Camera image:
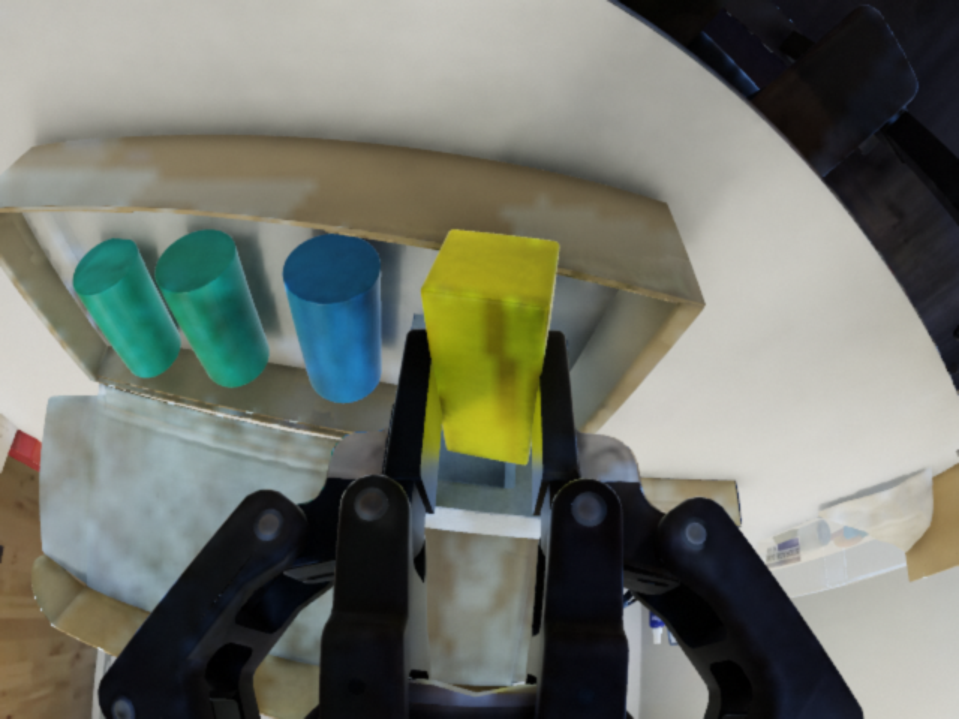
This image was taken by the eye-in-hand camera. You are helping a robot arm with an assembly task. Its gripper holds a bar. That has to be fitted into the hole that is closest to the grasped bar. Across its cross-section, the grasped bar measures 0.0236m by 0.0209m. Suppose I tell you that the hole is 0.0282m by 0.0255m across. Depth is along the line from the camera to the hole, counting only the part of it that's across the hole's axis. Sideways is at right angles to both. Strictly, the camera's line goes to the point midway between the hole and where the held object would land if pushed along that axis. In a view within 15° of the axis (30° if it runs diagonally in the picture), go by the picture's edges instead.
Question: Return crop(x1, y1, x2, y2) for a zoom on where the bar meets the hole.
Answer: crop(330, 180, 670, 520)
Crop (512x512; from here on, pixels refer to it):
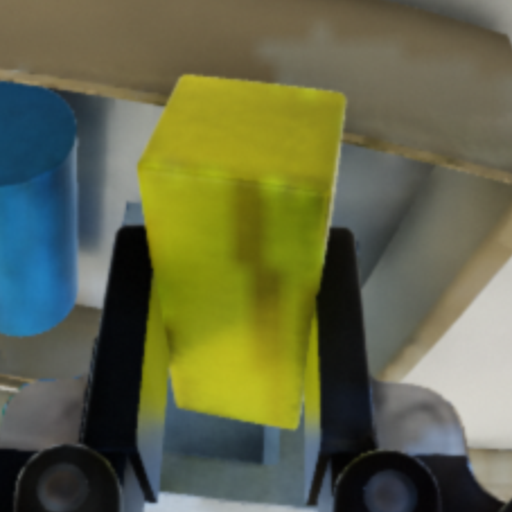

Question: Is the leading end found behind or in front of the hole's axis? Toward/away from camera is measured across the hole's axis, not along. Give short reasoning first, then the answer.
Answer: Leading end at [246, 374], hole at [216, 401]
Gap along the axis ≈ 13.9 mm
Pushed straight in, it lands at [233, 401]
Its miss has a component of 7.5 px away from the viewer
Scale that way ≈ 4.26 px/mm
Offset = 7.5 / 4.26 = 1.8 mm
=> Behind

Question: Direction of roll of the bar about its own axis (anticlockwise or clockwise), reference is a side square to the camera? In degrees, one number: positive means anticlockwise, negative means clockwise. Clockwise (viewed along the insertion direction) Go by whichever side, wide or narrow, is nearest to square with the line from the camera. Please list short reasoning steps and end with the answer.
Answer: Across its leading end, its midline runs from [188, 364] to [306, 385]
Square to the camera, that would run from [186, 374] to [307, 375]
So it's rolled about 11° clockwise
=> -11

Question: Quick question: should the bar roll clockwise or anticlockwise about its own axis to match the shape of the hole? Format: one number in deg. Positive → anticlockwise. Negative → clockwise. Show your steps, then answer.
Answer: Across its leading end, its midline runs from [188, 364] to [306, 385]
Matched to the hole, that would run from [186, 372] to [307, 376]
So it's rolled about 9° clockwise
=> 9

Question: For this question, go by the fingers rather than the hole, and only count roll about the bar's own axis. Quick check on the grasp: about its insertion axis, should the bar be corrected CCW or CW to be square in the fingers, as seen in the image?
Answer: CCW

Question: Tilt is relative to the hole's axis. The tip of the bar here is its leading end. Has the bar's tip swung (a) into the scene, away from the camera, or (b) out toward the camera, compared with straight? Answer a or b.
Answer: b

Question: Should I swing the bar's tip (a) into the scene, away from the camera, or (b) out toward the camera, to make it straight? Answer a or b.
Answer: a
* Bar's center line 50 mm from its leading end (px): [247, 183]
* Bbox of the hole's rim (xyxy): [143, 339, 282, 466]
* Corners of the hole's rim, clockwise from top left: [157, 339], [282, 357], [278, 466], [143, 449]
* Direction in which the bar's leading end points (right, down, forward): [0.02, 0.64, 0.76]
